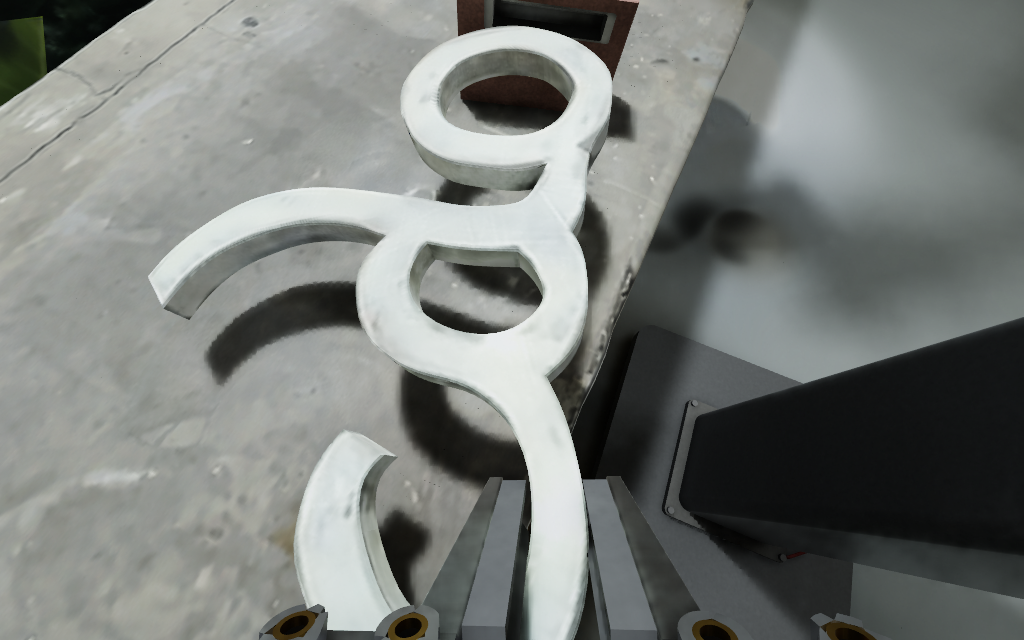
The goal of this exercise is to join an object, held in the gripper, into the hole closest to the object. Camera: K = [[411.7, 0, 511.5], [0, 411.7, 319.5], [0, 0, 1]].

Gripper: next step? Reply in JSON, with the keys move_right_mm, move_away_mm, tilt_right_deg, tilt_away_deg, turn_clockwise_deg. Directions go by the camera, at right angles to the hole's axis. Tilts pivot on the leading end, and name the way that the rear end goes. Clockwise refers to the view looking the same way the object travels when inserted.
{"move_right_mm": 21.4, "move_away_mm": 7.3, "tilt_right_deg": 0, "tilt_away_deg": -1, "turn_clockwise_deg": 10}
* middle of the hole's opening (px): x=548, y=21
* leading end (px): x=507, y=38
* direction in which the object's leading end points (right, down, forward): [0.07, -0.93, 0.36]
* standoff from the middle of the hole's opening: 28.2 mm
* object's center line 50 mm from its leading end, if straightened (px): x=499, y=110
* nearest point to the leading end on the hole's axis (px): x=546, y=56
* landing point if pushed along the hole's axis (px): x=510, y=3
